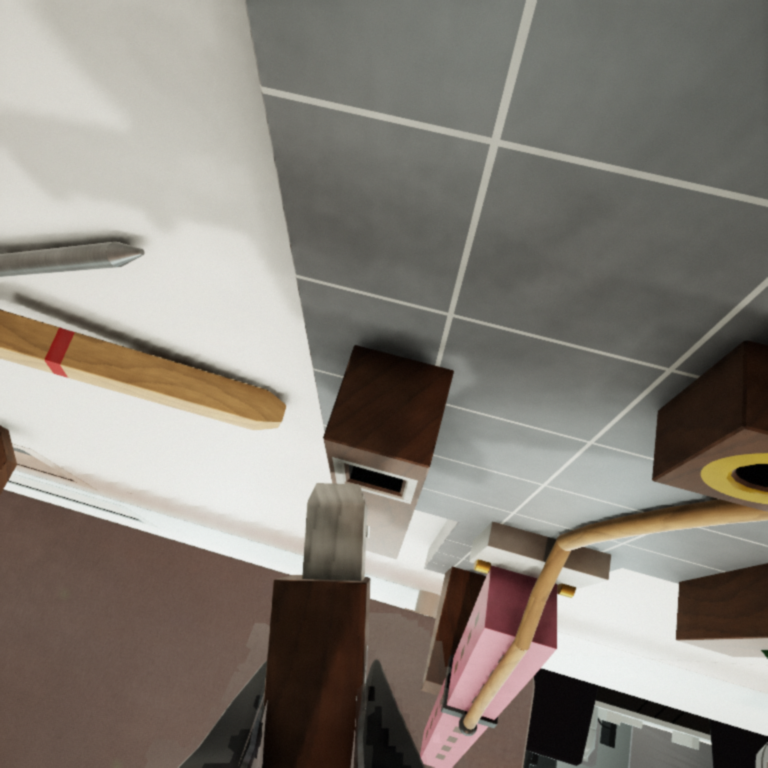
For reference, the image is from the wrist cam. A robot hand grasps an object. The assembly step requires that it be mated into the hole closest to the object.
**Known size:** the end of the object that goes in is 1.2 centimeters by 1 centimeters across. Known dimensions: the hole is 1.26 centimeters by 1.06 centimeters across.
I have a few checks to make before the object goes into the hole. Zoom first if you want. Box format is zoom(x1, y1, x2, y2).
zoom(140, 370, 520, 750)
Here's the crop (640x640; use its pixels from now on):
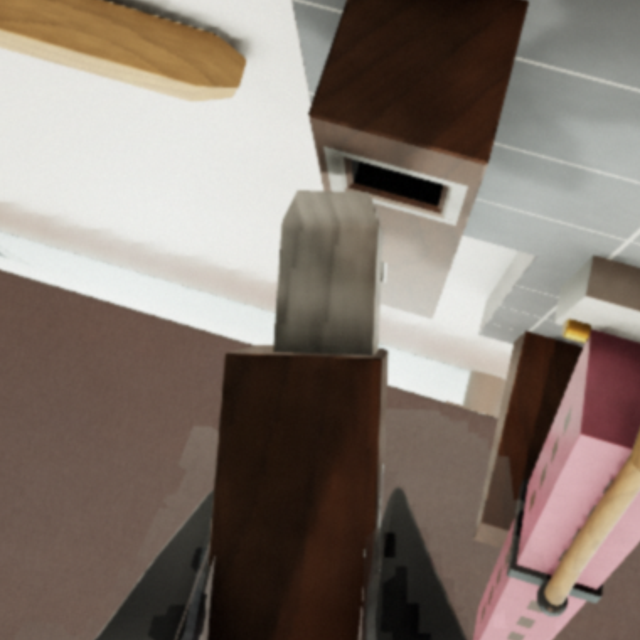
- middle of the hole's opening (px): (394, 188)
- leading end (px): (336, 196)
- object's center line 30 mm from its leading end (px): (320, 497)
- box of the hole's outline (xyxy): [343, 158, 447, 216]
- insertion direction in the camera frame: [0.27, -0.87, 0.41]
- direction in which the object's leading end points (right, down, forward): [0.03, -0.96, 0.28]
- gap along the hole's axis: 0.0033 m
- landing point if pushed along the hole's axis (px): (345, 168)
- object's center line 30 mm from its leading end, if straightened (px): (244, 490)
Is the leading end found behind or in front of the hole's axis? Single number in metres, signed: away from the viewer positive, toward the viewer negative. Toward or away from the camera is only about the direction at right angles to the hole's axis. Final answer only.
-0.0024
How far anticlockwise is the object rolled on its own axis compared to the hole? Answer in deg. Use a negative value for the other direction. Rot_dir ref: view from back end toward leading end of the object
1
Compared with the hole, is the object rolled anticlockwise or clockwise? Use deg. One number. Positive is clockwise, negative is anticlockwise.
-1
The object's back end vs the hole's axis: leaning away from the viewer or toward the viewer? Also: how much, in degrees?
away, 7°
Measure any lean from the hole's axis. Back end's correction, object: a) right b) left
b
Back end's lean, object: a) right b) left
a
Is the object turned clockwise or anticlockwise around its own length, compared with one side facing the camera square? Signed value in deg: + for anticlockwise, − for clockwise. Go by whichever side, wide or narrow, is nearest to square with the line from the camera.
5
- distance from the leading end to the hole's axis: 0.0063 m
